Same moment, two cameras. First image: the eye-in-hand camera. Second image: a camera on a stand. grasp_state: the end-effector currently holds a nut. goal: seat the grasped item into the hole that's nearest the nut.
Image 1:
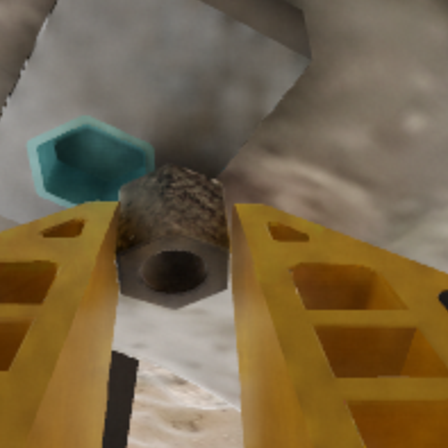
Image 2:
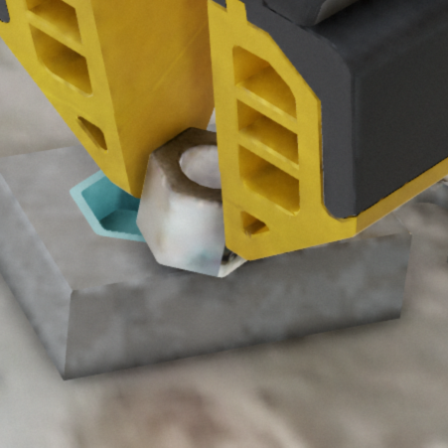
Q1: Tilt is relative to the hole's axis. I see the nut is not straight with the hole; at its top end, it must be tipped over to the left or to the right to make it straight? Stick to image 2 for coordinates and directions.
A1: It must be tipped to the left.
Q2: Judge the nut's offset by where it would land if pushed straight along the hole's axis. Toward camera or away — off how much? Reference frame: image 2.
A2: 12 mm toward the camera.
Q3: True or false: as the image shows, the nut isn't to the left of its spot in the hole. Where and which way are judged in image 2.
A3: True
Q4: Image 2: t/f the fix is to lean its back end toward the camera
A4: false
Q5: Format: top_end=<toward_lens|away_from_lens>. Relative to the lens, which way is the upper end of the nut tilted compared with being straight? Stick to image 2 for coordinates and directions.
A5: top_end=toward_lens
